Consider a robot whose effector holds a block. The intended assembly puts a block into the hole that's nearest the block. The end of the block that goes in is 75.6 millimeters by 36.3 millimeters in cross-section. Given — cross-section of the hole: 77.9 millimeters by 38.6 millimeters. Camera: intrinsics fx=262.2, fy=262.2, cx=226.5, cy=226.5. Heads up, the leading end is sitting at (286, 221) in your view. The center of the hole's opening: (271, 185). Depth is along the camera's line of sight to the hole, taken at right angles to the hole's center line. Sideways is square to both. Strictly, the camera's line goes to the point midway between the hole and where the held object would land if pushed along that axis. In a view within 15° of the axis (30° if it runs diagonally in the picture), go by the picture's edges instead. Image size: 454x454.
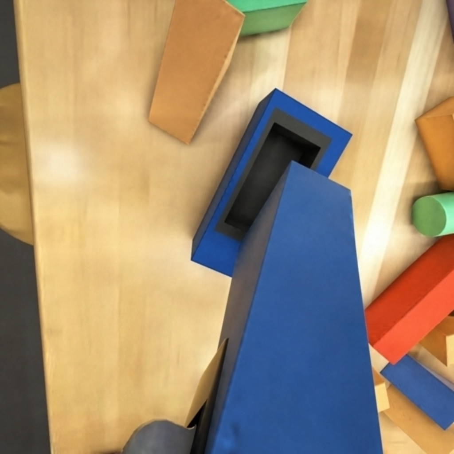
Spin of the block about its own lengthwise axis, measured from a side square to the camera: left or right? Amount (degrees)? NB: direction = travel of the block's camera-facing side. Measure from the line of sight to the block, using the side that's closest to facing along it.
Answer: Right, 20 degrees
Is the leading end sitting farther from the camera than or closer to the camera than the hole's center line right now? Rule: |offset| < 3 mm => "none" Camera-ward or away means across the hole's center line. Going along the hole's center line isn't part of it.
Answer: Farther
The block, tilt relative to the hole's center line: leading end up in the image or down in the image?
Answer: Up
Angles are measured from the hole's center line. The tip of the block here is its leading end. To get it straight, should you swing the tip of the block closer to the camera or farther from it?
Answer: closer
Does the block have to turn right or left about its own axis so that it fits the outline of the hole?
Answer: Right
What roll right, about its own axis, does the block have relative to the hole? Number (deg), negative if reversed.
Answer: -2
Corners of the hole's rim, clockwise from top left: (274, 121), (321, 147), (268, 243), (223, 222)
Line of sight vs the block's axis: 34 degrees
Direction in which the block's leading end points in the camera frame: [0.30, -0.57, 0.77]
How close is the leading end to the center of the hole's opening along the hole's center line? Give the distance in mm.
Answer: Unclear at this size: roughly 11 to 31 mm. A closer look would help.
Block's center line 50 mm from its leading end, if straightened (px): (322, 247)
